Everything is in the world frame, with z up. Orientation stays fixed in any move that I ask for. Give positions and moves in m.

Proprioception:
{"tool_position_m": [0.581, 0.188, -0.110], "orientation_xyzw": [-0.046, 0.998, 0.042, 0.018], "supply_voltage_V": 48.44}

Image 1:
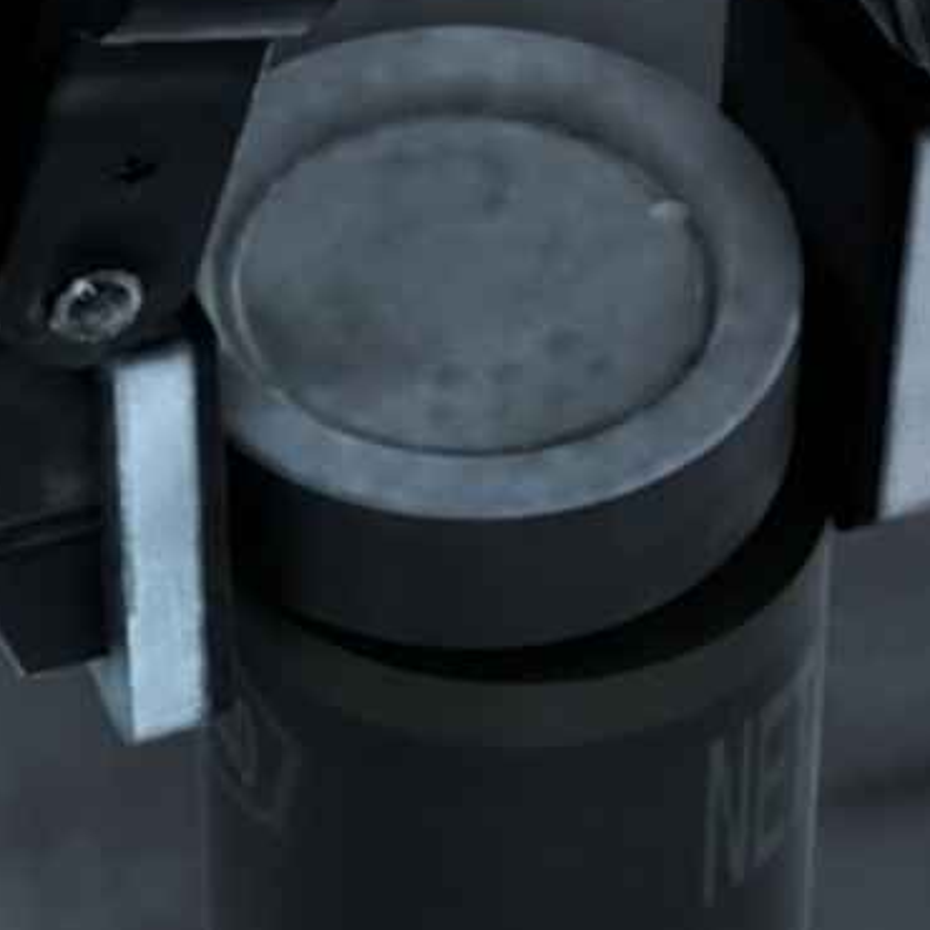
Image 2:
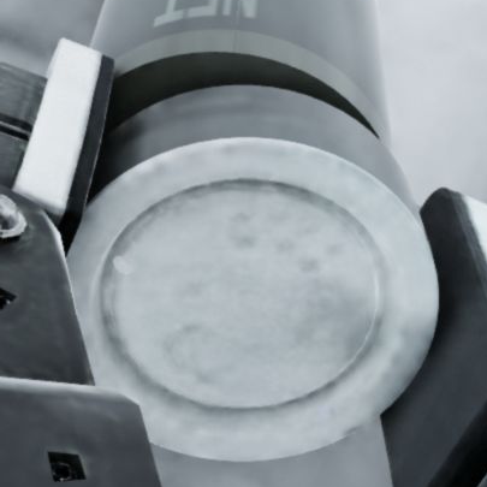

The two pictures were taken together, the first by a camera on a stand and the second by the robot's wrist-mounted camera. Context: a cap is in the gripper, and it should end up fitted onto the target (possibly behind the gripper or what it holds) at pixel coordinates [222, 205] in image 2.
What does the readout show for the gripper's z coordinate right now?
-0.110
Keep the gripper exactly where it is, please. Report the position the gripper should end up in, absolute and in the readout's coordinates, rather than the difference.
[0.581, 0.188, -0.110]
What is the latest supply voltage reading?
48.44 V
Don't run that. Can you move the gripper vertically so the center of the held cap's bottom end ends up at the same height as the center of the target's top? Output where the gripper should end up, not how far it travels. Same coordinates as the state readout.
[0.581, 0.188, -0.116]
